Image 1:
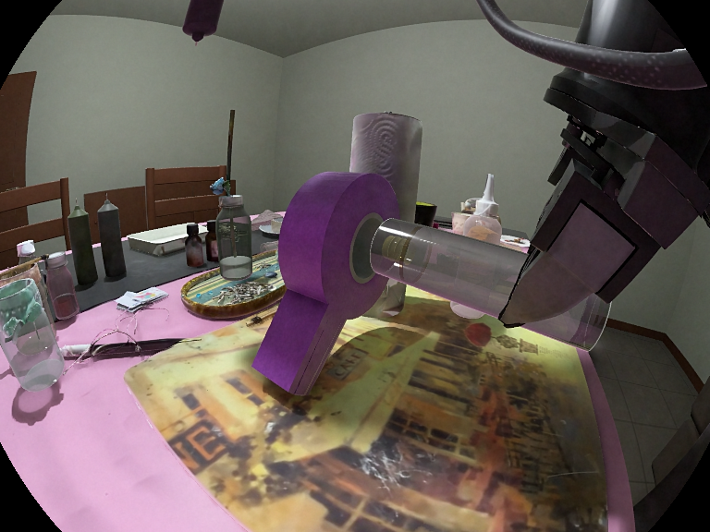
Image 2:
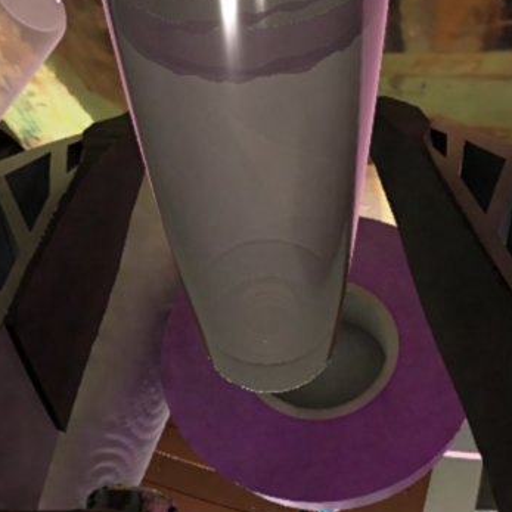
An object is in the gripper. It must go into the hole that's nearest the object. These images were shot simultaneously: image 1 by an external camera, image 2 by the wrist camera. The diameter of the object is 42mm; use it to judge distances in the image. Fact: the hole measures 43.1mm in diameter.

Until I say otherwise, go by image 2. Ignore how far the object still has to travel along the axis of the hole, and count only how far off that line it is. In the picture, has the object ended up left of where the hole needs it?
Yes
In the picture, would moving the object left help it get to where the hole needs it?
No
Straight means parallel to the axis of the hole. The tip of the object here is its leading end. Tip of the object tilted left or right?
Left
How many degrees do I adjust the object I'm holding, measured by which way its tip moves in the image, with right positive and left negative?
8°
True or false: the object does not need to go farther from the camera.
True
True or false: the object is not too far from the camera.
False
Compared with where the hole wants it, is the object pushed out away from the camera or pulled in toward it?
Pushed out
